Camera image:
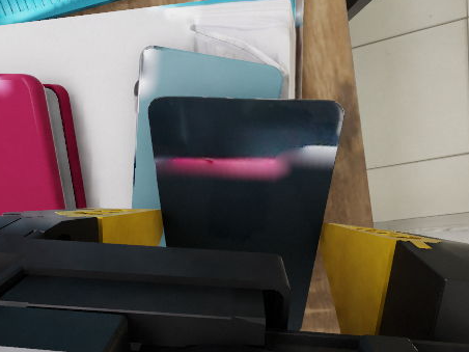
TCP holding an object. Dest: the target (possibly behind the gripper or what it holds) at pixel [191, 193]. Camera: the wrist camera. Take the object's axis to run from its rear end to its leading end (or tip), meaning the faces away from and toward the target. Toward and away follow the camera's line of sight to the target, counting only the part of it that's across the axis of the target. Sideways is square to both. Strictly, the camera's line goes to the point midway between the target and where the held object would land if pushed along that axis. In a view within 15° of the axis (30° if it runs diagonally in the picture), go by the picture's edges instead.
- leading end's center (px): (240, 239)
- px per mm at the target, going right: 1.7
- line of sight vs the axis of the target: 31.2°
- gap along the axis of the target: 15.8 mm
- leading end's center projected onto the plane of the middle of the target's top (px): (244, 223)
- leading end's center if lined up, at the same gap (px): (182, 206)
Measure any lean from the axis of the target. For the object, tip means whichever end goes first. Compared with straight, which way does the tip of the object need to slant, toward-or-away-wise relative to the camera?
Away from the camera
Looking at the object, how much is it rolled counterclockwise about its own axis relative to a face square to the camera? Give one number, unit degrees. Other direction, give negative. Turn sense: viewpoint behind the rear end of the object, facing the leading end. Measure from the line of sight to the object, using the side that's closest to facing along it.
1.3
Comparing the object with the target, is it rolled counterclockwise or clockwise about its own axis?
counterclockwise
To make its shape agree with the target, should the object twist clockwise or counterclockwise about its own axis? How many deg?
clockwise, 8.2°
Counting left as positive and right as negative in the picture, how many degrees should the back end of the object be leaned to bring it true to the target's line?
9.0°
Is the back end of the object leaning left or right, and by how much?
Right, 9.0°
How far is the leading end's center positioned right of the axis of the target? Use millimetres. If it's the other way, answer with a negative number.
35.8
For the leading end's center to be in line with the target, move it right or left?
left
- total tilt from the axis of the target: 11.0°
